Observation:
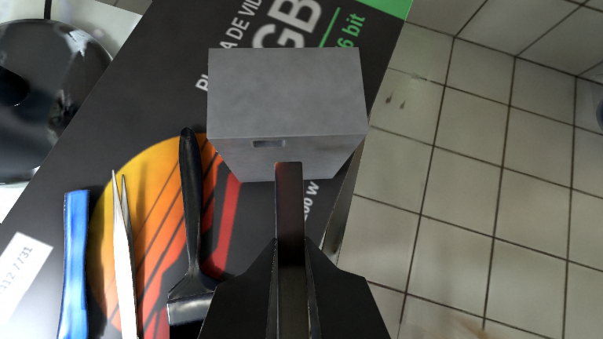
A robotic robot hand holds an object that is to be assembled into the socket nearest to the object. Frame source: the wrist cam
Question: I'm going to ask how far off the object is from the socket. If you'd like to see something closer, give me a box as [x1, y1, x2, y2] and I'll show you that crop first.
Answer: [190, 130, 370, 310]
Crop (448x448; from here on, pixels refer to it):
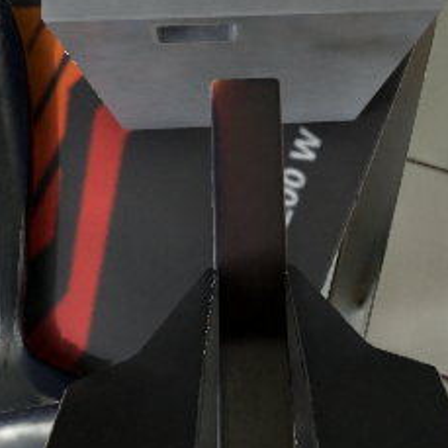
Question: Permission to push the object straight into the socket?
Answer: No. Move the object 7.1 mm left and 0.7 mm away from the camera. Then push it straight in.
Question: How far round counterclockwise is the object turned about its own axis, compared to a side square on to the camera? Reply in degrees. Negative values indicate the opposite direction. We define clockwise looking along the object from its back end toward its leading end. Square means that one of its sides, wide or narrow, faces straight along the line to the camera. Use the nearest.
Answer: +0.1
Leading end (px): (245, 82)
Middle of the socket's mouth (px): (196, 33)
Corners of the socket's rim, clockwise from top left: (154, 26), (235, 23), (235, 40), (159, 43)
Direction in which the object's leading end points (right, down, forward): [-0.04, -0.97, 0.24]
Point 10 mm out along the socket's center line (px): (198, 97)
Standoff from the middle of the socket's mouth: 8.1 mm
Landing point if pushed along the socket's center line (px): (243, 30)
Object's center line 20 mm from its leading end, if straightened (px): (252, 217)
